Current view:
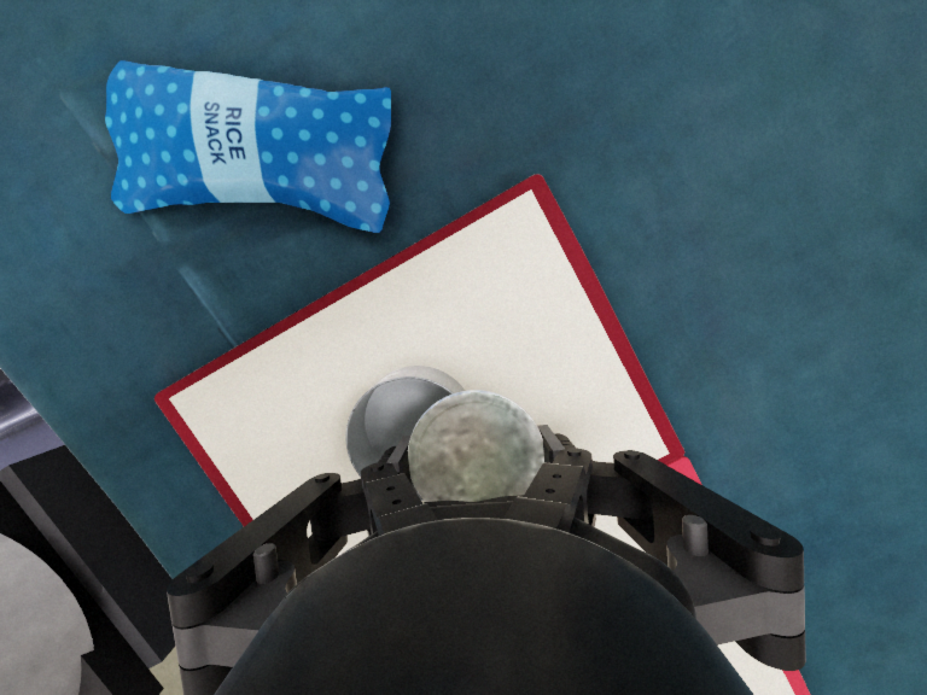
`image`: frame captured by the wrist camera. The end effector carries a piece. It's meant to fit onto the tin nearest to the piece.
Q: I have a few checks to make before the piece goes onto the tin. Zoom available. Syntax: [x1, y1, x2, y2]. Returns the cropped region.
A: [310, 220, 730, 640]
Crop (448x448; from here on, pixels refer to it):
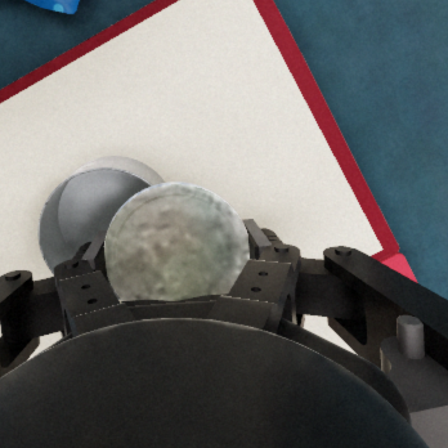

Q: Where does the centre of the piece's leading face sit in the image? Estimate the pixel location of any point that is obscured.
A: (176, 252)

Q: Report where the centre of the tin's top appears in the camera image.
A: (107, 235)

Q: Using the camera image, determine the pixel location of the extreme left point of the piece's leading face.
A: (105, 240)

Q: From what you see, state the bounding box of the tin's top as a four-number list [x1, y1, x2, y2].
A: [37, 167, 176, 300]

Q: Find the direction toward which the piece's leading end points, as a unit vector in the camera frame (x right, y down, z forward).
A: [0.02, -0.11, 0.99]

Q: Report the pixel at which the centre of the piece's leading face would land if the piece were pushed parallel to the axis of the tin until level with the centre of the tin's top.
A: (176, 249)

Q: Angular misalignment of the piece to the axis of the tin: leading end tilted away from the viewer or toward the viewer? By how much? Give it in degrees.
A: 2° away

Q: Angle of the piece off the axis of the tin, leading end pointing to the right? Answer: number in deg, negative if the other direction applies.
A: 1

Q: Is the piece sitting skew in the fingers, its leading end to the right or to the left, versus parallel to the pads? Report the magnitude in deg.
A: Unclear from this view: probably between 16° left and 19° right. I'd look again from closer, or from another side.

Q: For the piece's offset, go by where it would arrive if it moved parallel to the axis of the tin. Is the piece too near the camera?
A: No

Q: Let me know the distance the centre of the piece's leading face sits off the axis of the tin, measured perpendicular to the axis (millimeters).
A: 29
